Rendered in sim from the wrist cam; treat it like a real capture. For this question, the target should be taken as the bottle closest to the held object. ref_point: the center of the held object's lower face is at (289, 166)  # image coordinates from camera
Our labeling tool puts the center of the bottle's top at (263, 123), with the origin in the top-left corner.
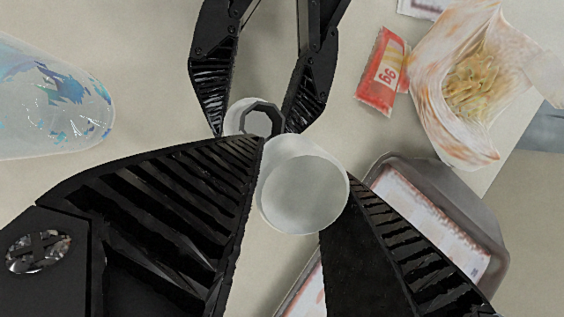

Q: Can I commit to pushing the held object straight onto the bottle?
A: Not yet. Swing the held object's tail end 7° to the right and 10° toward the top of the picture, pivoting on its leading end. Move the held object 7.3 mm to the left and 17.9 mm toward the top of the picture. Then push it straight on.
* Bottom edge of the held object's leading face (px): (288, 197)
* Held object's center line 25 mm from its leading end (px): (303, 194)
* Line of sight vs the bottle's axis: 10°
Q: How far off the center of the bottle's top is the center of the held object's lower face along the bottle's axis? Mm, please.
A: Hard to tell when looking along the axis: about 13 to 24 mm. A side view would help.
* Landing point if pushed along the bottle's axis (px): (278, 161)
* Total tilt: 12°
